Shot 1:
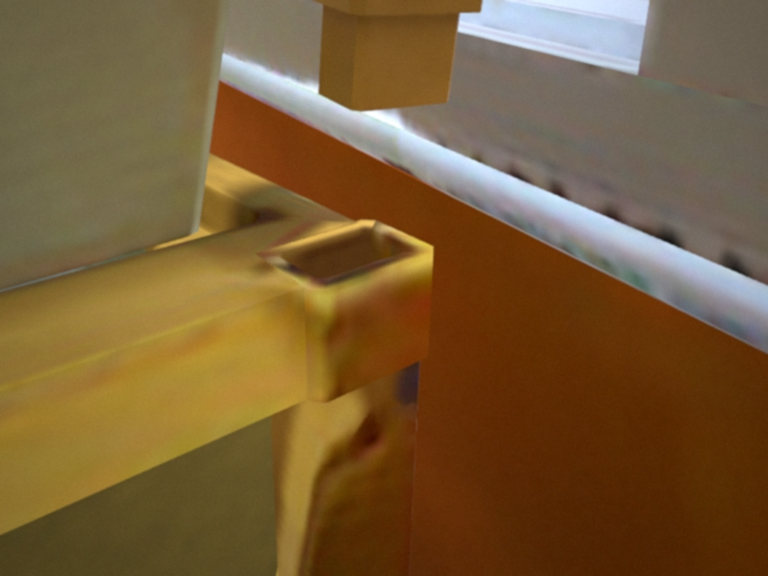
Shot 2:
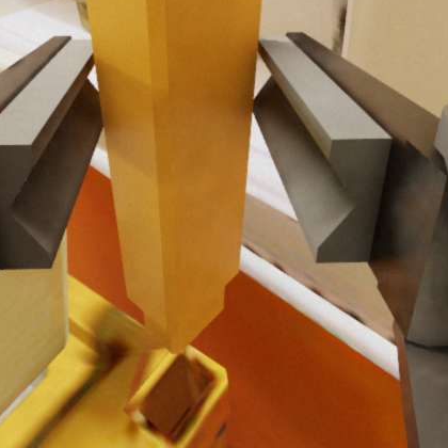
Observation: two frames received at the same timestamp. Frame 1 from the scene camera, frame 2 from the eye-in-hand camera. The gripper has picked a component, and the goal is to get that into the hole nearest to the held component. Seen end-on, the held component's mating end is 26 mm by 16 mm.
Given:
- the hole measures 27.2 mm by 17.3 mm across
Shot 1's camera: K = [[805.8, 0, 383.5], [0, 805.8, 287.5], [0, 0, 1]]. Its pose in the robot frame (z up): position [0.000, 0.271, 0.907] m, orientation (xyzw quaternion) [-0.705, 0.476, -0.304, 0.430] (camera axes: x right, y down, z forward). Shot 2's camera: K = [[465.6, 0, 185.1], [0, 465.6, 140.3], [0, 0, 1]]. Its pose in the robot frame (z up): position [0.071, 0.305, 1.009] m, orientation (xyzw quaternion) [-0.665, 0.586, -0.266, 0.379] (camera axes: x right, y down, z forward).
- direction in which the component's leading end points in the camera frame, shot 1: [-0.09, 0.88, 0.47]
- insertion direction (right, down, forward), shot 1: [-0.02, 0.89, 0.45]
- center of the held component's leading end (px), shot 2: (185, 316)
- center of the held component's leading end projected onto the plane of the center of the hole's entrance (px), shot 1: (381, 240)
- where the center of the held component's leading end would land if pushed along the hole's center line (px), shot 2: (193, 368)
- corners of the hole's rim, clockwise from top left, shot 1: (274, 254), (366, 226), (414, 249), (319, 280)
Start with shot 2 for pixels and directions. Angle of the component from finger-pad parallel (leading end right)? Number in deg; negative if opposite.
0.3
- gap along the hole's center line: 33.9 mm
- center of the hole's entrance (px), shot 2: (175, 391)
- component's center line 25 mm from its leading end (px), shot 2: (184, 269)
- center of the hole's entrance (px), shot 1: (345, 251)
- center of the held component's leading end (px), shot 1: (384, 97)
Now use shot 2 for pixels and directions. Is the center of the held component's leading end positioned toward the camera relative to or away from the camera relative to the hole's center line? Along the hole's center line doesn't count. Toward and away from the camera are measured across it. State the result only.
away
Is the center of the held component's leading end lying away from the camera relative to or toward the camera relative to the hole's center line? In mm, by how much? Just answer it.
7.4 mm away
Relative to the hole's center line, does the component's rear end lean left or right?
right
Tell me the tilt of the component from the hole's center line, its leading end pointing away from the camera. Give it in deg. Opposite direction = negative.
1.5
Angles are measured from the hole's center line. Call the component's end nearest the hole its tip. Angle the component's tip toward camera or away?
toward
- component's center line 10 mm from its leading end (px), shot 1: (388, 50)
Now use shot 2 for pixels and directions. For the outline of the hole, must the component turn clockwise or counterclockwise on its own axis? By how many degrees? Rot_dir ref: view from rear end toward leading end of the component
5.3° counterclockwise
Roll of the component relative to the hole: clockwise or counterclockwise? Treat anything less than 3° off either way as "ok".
clockwise
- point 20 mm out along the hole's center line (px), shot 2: (169, 362)
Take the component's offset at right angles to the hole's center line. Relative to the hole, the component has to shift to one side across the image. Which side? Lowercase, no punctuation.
left
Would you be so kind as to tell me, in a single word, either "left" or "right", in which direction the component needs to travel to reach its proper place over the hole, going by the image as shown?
left
